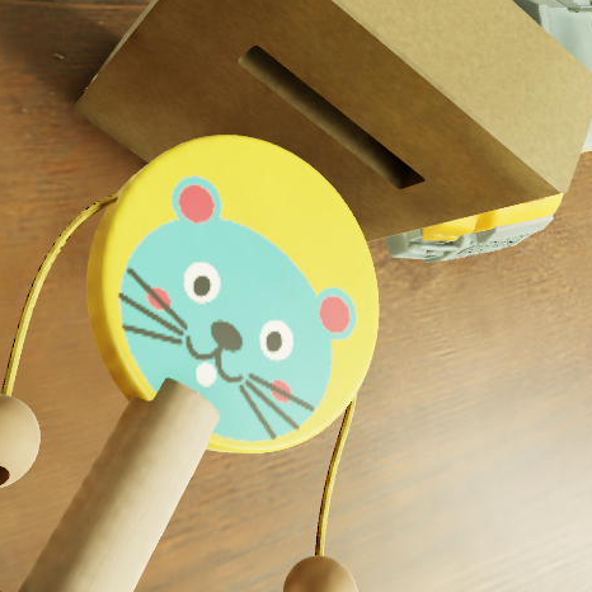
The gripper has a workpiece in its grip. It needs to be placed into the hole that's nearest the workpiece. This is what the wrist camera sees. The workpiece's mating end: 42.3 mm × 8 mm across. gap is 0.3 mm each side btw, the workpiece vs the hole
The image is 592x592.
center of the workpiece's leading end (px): (303, 174)
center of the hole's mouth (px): (332, 121)
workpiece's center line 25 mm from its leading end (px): (244, 285)
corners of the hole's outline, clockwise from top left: (235, 61), (256, 43), (427, 180), (399, 189)
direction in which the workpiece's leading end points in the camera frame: [0.45, -0.74, 0.50]
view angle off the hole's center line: 58 degrees
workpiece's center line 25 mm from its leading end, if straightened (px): (242, 290)

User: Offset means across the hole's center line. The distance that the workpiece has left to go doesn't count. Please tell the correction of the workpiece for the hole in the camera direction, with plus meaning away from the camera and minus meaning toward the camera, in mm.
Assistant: +2.4 mm

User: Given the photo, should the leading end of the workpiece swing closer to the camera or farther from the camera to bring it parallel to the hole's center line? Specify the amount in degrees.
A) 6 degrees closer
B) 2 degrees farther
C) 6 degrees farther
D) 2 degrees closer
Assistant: A
